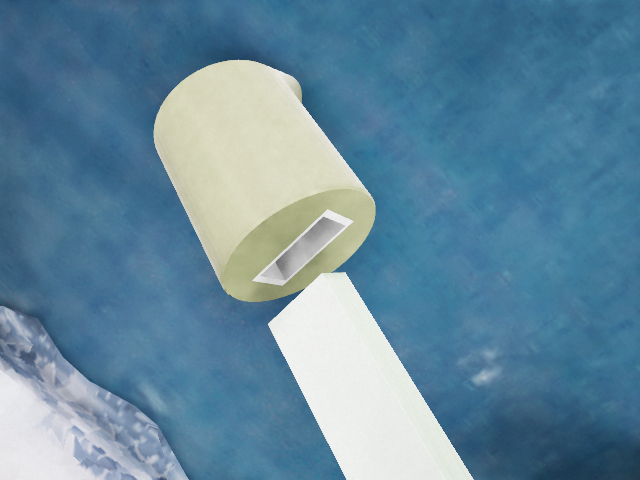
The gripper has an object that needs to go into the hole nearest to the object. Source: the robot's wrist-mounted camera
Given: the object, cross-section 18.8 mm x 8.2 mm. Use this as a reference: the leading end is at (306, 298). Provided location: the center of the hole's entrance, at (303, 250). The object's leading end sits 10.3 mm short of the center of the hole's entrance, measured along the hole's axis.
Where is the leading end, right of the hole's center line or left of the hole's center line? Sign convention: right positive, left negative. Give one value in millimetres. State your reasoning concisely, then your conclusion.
Leading end at (306, 298), hole at (303, 250)
Gap along the axis ≈ 10.3 mm
Pushed straight in, it lands at (285, 262)
Its miss has a component of 21.5 px left
Scale that way ≈ 4.4 px/mm
Offset = 21.5 / 4.4 = 4.9 mm
Answer: -4.9
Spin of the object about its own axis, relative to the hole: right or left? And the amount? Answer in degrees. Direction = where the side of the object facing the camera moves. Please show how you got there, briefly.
Across its leading end, its midline runs from (280, 322) to (333, 272)
Matched to the hole, that would run from (276, 322) to (337, 273)
So it's rolled about 9° left
Answer: left, 9°
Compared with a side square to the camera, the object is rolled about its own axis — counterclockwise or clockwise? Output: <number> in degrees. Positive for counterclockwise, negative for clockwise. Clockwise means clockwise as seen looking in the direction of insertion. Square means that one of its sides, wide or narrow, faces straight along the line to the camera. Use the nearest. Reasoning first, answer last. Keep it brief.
Across its leading end, its midline runs from (280, 322) to (333, 272)
Square to the camera, that would run from (268, 320) to (343, 277)
So it's rolled about 36° counterclockwise
Answer: 36
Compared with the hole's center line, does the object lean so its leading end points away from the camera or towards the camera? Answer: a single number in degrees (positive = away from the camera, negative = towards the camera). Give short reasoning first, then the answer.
If it were straight, the object would be seen about 68° from end-on
It's seen about 71° from end-on
Its rear end leans 71 - 68 = 3° away from the camera, so its leading end points towards the camera
Answer: -3
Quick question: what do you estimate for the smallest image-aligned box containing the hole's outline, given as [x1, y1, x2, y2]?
[259, 216, 345, 280]
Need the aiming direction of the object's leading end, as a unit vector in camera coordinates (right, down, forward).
[-0.48, -0.78, 0.41]
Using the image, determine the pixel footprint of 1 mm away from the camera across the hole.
2.0
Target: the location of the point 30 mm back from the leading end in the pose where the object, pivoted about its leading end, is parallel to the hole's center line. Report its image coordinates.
(380, 427)
